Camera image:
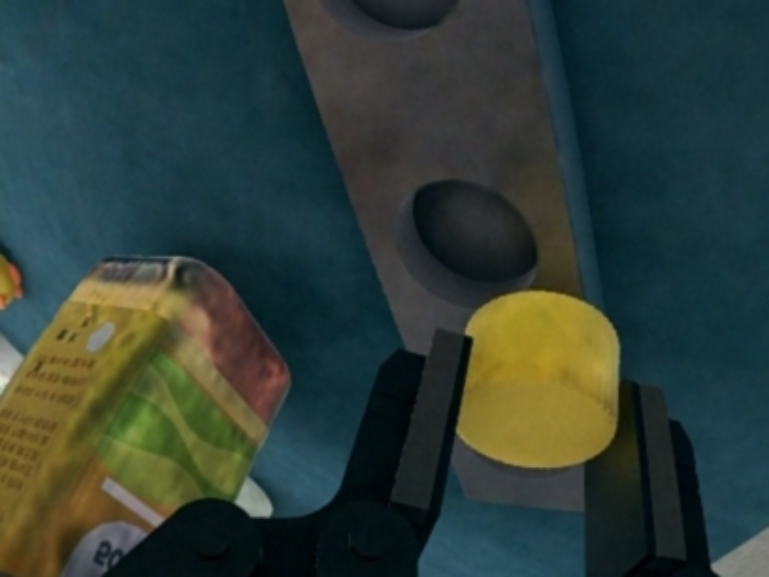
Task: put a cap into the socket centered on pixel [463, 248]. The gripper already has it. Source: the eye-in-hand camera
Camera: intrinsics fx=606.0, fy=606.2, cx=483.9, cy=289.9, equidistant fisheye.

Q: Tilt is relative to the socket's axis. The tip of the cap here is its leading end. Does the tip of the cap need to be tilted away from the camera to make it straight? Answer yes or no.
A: yes
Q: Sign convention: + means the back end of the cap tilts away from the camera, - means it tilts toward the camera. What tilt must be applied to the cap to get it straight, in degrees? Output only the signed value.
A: -5
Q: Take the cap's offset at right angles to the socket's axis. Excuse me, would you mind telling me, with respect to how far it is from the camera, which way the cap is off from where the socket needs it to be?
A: Too far from the camera
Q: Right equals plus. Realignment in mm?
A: -22.4 mm
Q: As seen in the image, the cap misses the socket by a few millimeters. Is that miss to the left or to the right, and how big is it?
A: To the right, 22.4 mm
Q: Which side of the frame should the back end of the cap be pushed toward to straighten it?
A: Left
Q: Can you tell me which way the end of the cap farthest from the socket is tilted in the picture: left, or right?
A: Right
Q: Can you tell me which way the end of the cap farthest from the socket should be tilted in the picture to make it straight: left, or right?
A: Left
